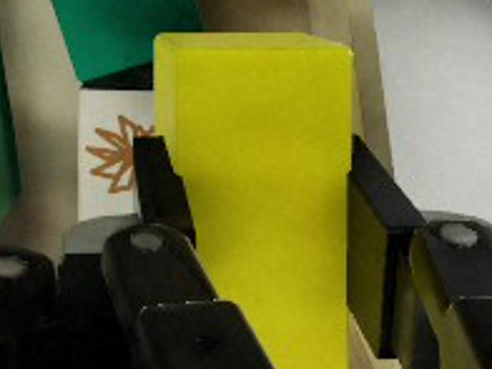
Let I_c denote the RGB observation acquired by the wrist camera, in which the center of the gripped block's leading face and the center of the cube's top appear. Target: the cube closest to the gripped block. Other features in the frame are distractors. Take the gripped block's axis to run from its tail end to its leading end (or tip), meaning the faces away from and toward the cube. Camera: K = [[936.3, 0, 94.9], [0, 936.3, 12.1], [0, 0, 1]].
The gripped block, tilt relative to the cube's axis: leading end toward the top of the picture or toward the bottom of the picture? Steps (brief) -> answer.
Leading end at (230, 187)
20 mm back along its center line: (248, 215)
If it were straight, that would be at (236, 221)
The difference has a component of 5.3 px toward the top of the picture
At about 5.69 px/mm, that's 5.3 / 5.69 = 0.9 mm
Its tail end leans asin(0.9 / 20) = 3° that way, so its leading end points toward the bottom of the picture
Final answer: Down
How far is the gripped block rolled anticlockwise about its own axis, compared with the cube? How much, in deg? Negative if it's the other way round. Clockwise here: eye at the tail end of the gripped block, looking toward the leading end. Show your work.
Across its leading end, its midline runs from (154, 188) to (305, 186)
Matched to the cube, that would run from (154, 186) to (305, 188)
So it's rolled about 1° anticlockwise
Final answer: 1
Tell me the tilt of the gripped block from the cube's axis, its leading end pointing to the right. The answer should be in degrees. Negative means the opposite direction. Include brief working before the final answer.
Leading end at (230, 187)
20 mm back along its center line: (248, 215)
If it were straight, that would be at (236, 221)
The difference has a component of 11.9 px to the right
At about 5.92 px/mm, that's 11.9 / 5.92 = 2.0 mm
Its tail end leans asin(2.0 / 20) = 6° that way, so its leading end points to the left
Final answer: -6
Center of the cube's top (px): (148, 160)
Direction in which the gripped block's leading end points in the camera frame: [-0.02, -0.06, 1.00]
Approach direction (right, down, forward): [0.09, -0.10, 0.99]
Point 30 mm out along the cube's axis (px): (143, 203)
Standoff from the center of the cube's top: 18.1 mm
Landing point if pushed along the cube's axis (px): (225, 162)
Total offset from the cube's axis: 16.1 mm
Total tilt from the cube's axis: 6°
